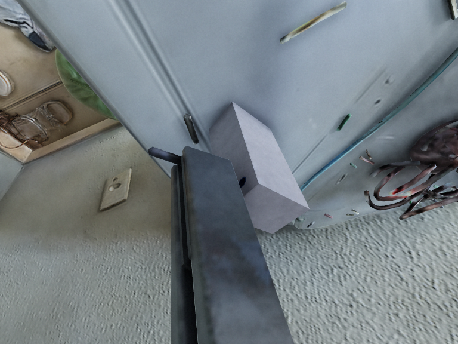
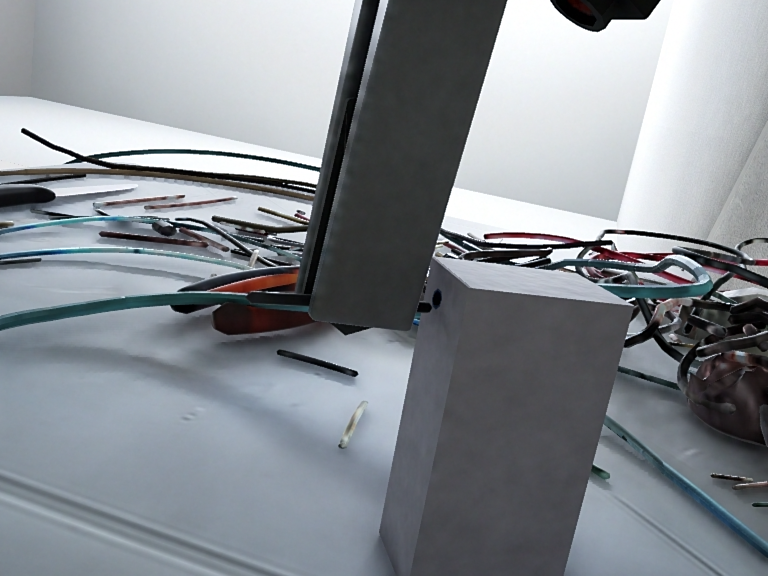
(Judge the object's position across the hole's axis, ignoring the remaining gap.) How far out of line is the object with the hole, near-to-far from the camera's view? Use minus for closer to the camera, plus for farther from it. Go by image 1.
+2.6 mm

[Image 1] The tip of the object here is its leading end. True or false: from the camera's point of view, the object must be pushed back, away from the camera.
False

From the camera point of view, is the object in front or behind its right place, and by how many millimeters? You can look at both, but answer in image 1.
Behind, 2.6 mm

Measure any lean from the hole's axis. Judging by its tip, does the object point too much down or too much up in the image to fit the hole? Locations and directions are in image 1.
up

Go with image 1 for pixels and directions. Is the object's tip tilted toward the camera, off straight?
Yes.

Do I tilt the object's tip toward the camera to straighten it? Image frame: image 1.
No.
